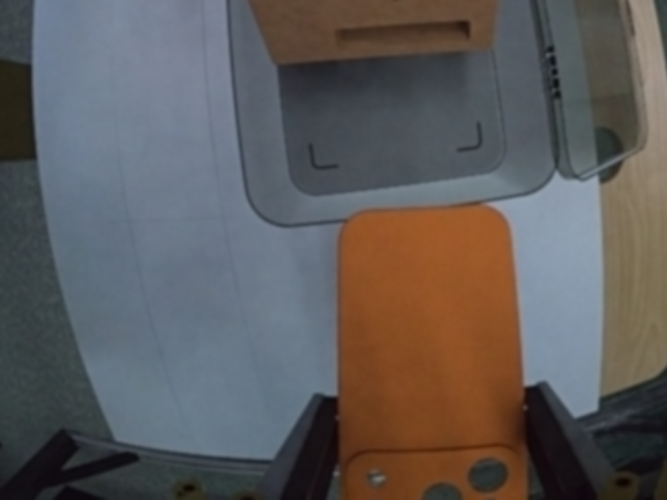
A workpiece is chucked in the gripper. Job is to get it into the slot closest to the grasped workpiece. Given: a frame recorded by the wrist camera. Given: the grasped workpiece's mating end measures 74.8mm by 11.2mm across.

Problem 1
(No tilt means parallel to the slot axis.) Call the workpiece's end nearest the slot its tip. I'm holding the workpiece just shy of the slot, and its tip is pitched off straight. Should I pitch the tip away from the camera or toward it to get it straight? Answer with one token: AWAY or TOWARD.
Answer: AWAY
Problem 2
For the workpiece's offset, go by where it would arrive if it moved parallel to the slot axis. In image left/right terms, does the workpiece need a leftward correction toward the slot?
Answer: Yes
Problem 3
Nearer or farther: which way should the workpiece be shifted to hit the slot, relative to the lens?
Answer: Nearer
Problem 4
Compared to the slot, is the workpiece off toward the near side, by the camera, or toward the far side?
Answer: Toward the far side, 2.5 mm.
